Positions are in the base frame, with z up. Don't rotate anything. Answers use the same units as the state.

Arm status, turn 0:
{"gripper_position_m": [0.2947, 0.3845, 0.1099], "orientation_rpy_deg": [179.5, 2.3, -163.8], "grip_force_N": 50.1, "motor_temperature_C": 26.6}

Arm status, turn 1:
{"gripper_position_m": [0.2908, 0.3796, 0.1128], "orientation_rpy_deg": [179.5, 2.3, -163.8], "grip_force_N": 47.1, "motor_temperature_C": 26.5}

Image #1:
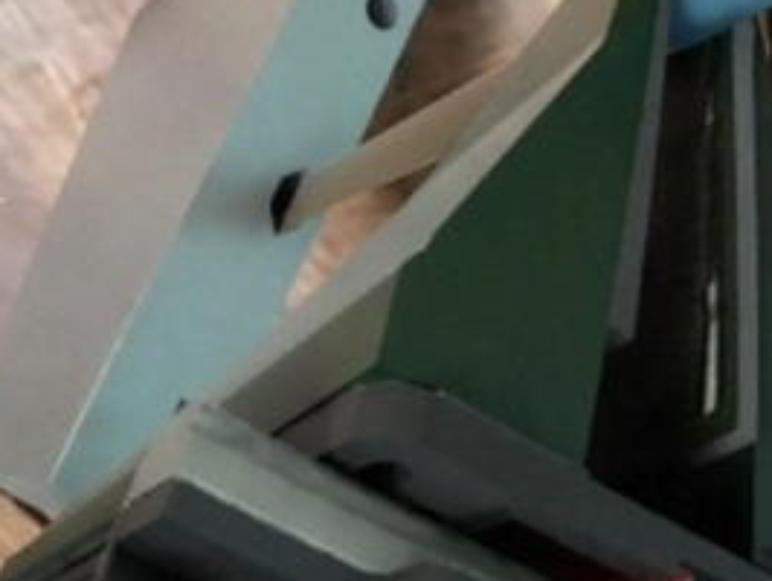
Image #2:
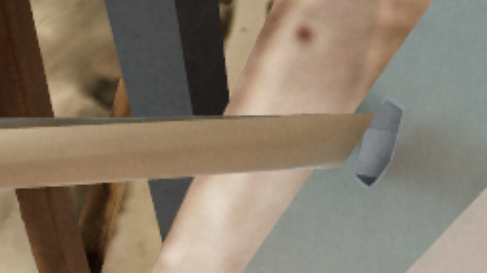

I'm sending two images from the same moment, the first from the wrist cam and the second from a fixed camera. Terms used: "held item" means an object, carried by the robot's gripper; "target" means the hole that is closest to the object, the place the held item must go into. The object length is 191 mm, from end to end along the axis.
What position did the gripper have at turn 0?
[0.2947, 0.3845, 0.1099]
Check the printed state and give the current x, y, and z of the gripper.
[0.2908, 0.3796, 0.1128]
